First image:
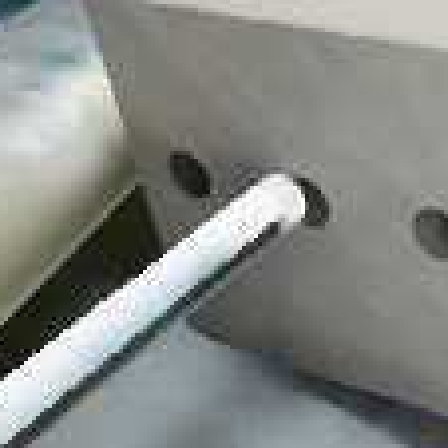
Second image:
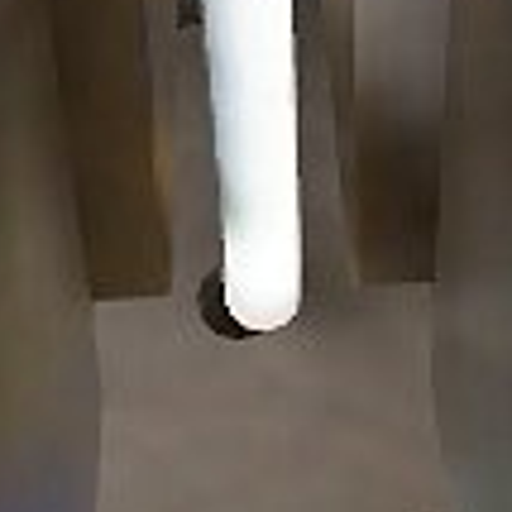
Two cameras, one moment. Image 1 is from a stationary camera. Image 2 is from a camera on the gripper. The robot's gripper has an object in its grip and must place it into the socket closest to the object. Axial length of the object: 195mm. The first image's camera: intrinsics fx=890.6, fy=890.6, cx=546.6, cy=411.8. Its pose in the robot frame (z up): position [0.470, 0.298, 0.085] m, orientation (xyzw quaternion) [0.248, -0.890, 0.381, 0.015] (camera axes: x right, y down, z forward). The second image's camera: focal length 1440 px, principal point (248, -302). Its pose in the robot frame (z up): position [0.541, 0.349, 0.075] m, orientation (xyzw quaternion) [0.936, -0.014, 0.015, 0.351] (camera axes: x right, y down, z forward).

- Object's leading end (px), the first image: (288, 195)
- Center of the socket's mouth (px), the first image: (306, 203)
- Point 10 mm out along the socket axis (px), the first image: (265, 232)
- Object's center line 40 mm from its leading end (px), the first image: (95, 351)
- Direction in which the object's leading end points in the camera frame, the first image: [0.43, -0.65, 0.63]
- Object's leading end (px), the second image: (263, 298)
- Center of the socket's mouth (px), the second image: (237, 299)
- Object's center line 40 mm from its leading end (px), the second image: (248, 52)
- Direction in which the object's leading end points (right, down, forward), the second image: [0.04, 0.80, 0.60]
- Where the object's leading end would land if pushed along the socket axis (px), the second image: (263, 303)
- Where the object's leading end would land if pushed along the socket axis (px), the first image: (292, 193)

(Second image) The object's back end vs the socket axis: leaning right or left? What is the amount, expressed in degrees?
Left, 1 degree

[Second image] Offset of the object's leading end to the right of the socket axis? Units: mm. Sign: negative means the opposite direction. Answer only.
+3

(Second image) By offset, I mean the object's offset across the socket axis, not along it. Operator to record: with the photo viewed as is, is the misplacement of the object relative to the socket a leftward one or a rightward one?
Rightward

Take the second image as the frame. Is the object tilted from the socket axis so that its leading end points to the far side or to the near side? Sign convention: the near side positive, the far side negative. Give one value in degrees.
+4

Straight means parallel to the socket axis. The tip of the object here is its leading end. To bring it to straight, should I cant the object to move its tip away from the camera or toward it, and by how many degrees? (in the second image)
Tip away from the camera, 4°

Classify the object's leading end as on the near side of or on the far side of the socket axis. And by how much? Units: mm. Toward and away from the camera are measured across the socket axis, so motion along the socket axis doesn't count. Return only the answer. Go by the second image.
Near side, 1 mm
